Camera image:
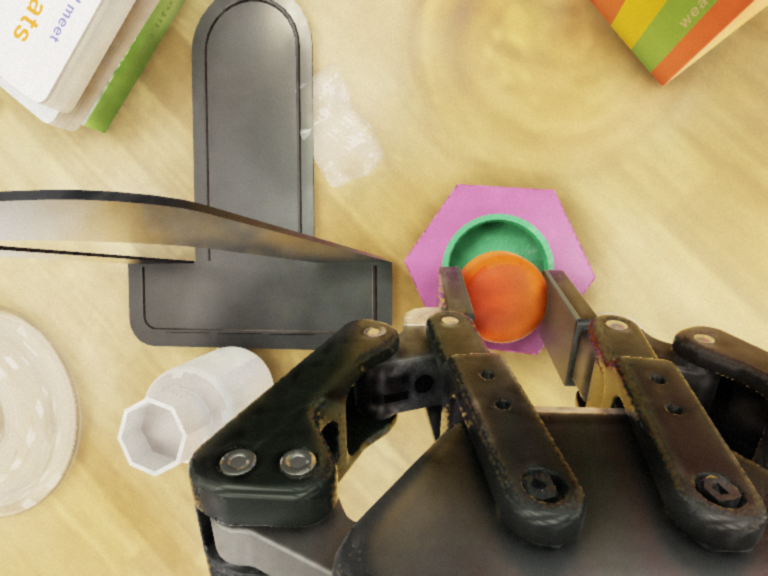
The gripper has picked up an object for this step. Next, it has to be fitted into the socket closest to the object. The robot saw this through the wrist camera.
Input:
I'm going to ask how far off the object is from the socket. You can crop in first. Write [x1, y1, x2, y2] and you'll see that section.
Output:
[440, 170, 690, 420]
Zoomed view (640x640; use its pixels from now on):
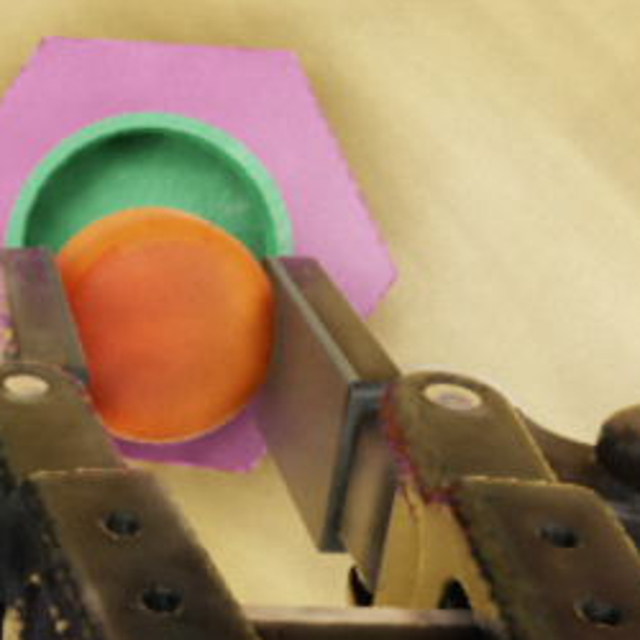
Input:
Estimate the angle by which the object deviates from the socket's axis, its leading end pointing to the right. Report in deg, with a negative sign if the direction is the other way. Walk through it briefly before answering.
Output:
Leading end at [144, 314]
10 mm back along its center line: [162, 332]
If it were straight, that would be at [148, 318]
The difference has a component of 13.8 px to the right
At about 8.07 px/mm, that's 13.8 / 8.07 = 1.7 mm
Its back end leans asin(1.7 / 10) = 10° that way, so its leading end points to the left
So: -10
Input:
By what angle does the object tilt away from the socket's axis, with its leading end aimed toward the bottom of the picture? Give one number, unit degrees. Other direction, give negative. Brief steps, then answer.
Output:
Leading end at [144, 314]
10 mm back along its center line: [162, 332]
If it were straight, that would be at [148, 318]
The difference has a component of 13.7 px toward the bottom of the picture
At about 7.86 px/mm, that's 13.7 / 7.86 = 1.7 mm
Its back end leans asin(1.7 / 10) = 10° that way, so its leading end points toward the top of the picture
So: -10
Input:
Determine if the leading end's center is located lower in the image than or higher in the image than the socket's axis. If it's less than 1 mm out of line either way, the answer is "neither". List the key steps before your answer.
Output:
Leading end at [144, 314], socket at [146, 253]
Gap along the axis ≈ 7.7 mm
Pushed straight in, it lands at [141, 312]
Its miss has a component of 58.7 px toward the bottom of the picture
Scale that way ≈ 7.12 px/mm
Offset = 58.7 / 7.12 = 8.2 mm
So: Lower
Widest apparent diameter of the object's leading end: 223 px
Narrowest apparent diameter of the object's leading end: 210 px
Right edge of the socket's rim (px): [276, 253]
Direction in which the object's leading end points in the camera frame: [0.00, -0.22, 0.98]
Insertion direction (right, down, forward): [0.17, -0.04, 0.98]
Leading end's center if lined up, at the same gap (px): [149, 253]
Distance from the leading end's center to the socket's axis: 8.3 mm
